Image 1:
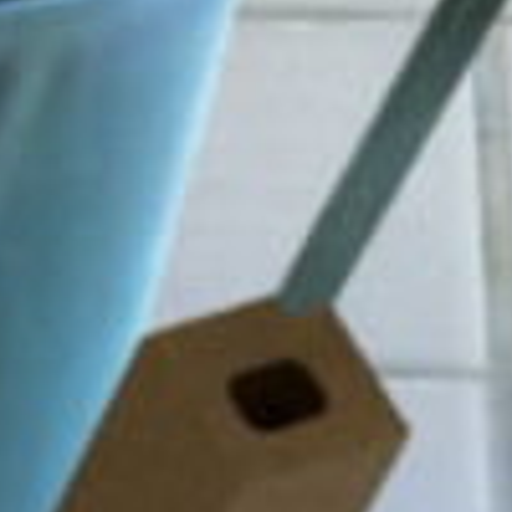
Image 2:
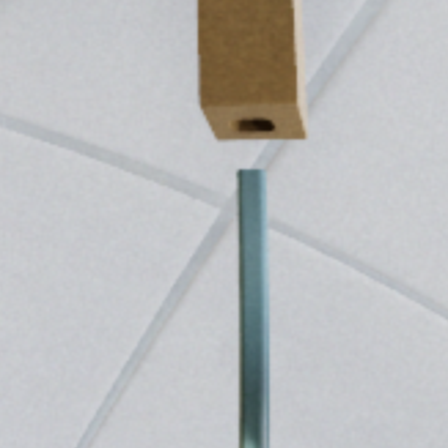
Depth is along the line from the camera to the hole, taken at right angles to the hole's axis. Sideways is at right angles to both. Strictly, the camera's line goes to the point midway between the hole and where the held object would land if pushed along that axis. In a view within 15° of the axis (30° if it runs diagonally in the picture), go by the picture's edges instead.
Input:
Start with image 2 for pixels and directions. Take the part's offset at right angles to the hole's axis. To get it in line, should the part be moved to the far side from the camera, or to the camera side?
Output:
To the far side from the camera, 1.9 mm.

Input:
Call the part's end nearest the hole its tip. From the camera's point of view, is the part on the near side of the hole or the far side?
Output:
The near side.
